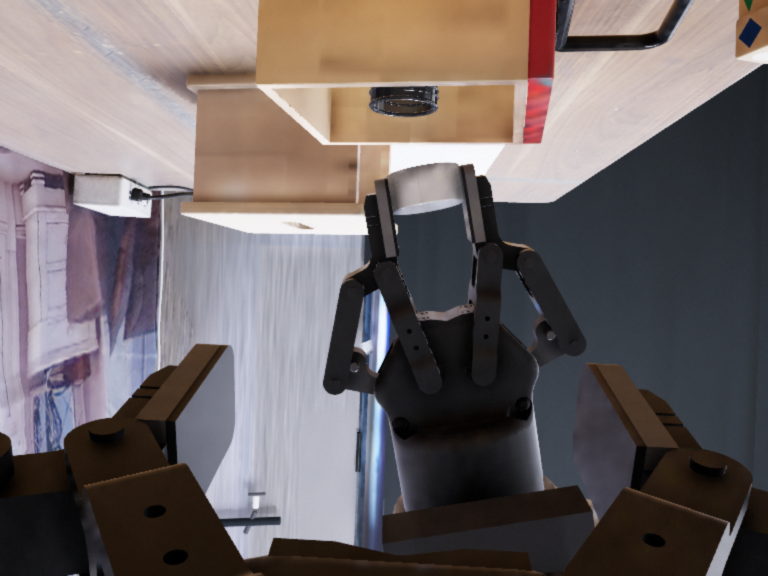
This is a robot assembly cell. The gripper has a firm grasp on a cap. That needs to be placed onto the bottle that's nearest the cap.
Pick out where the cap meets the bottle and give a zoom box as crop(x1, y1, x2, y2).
crop(320, 40, 530, 250)
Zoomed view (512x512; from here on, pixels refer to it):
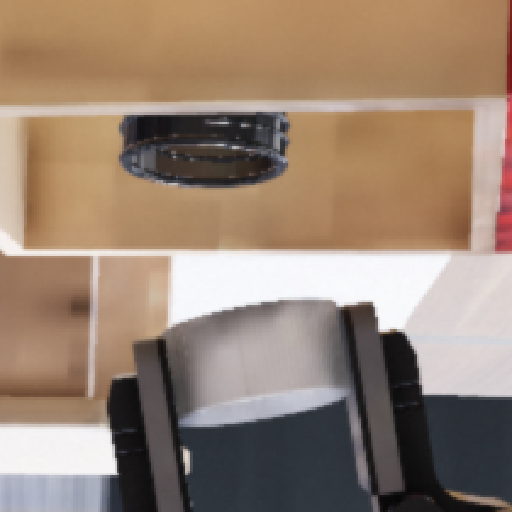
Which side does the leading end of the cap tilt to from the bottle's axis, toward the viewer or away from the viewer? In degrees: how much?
Toward, 1°
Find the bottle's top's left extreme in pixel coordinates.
(118,165)
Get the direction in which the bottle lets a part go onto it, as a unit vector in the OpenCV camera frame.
[0.03, -1.00, 0.02]
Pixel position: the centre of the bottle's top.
(203,167)
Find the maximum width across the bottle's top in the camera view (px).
169 px
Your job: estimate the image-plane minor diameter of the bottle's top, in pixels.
45 px
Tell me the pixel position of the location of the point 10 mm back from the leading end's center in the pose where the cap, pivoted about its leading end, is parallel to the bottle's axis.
(246,368)
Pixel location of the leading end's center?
(248,320)
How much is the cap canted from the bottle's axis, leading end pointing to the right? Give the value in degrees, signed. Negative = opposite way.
-11
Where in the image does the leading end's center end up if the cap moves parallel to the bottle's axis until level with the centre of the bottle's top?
(252,196)
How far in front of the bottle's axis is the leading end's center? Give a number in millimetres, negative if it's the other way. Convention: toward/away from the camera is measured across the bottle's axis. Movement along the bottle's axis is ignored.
-20.9
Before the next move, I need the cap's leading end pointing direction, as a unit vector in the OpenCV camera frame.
[-0.16, -0.99, 0.02]
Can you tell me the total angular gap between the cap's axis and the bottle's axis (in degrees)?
11°
